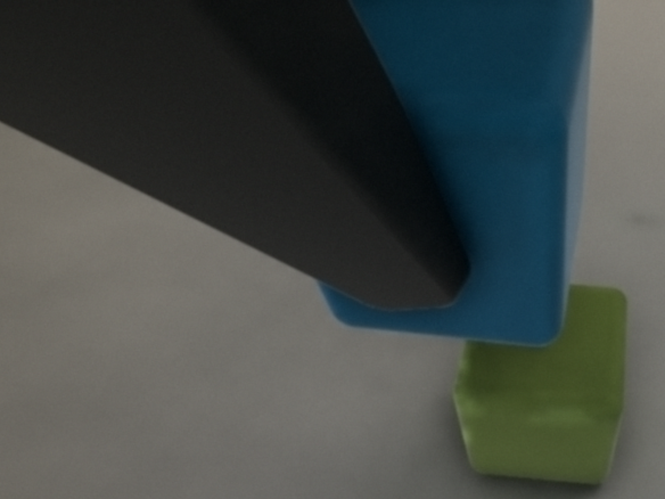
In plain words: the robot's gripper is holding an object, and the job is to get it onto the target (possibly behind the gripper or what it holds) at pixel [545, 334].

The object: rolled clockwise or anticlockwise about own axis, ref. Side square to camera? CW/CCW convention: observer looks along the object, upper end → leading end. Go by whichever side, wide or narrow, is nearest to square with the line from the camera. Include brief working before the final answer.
Across its leading end, its midline runs from (369, 255) to (569, 275)
Square to the camera, that would run from (364, 278) to (568, 252)
So it's rolled about 18° clockwise
So: clockwise
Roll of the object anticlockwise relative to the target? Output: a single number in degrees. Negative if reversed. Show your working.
Across its leading end, its midline runs from (369, 255) to (569, 275)
Matched to the target, that would run from (368, 257) to (570, 273)
So it's rolled about 2° clockwise
So: -2
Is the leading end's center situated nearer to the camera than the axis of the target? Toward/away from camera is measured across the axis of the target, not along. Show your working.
Leading end at (468, 265), target at (545, 334)
Gap along the axis ≈ 18.3 mm
Pushed straight on, it lands at (483, 359)
Its miss has a component of 21.0 px nearer to the camera
Scale that way ≈ 4.98 px/mm
Offset = 21.0 / 4.98 = 4.2 mm
So: yes
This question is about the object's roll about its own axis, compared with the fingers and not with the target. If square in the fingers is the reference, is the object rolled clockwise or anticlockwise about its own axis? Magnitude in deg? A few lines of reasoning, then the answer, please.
Across its leading end, its midline runs from (369, 255) to (569, 275)
Square in the fingers, that would run from (377, 241) to (565, 290)
So it's rolled about 12° anticlockwise
So: anticlockwise, 12°
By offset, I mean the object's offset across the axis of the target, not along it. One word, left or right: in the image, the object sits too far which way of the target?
left
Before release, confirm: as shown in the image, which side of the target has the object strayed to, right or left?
Left
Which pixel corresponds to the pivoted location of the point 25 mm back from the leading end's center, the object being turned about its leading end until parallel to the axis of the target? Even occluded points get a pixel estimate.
(433, 31)
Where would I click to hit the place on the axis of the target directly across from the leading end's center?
(546, 238)
